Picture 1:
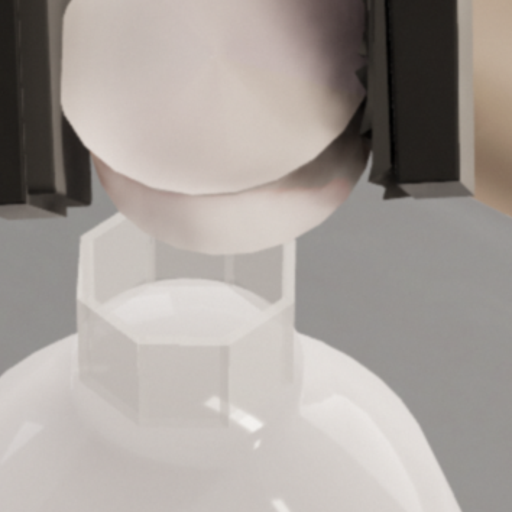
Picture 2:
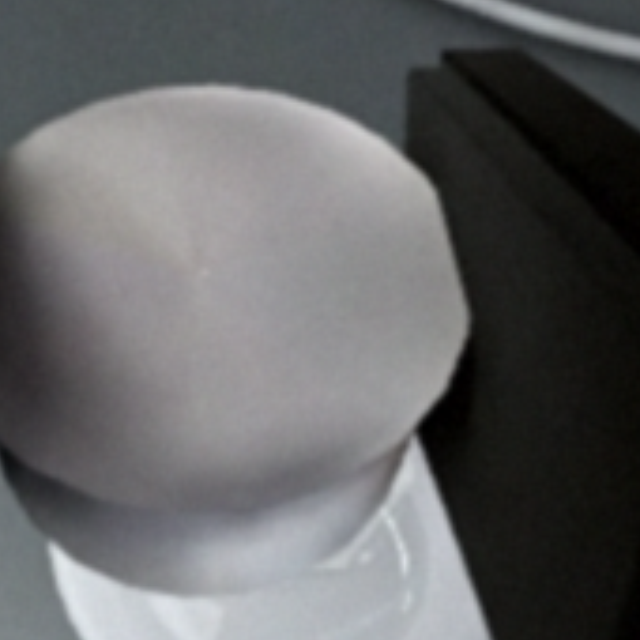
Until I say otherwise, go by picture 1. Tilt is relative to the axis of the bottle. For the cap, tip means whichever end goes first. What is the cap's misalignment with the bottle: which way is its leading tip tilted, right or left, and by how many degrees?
Right, 7.2 degrees

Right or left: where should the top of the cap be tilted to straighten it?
right

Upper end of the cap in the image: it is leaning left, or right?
left

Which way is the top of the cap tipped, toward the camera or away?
toward

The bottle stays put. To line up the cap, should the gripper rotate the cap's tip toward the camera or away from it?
Rotate the tip 18.7° toward the camera.

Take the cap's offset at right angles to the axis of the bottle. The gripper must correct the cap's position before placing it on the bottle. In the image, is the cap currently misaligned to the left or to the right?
To the right

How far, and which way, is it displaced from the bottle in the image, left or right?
5.2 mm right
